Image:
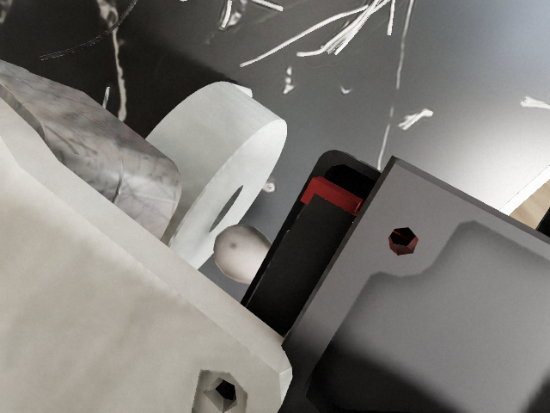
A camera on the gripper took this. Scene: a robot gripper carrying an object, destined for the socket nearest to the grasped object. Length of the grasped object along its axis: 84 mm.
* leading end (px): (217, 236)
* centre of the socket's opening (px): (226, 208)
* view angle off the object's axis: 67.7 degrees
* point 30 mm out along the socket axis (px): (302, 264)
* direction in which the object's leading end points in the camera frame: [-0.80, -0.50, 0.32]
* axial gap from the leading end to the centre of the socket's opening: 3.4 mm
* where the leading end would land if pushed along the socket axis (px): (209, 230)
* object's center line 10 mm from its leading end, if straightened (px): (243, 255)
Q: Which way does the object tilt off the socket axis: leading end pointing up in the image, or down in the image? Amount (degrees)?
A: down, 2.7 degrees
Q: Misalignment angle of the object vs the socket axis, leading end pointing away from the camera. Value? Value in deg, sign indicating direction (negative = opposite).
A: 11.3
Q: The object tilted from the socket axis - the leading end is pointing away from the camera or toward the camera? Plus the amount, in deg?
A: away, 11.3 degrees
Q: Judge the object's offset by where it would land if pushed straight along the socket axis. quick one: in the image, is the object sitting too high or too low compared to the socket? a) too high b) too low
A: b
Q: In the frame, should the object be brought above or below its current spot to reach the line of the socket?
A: Above
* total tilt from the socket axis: 11.6 degrees
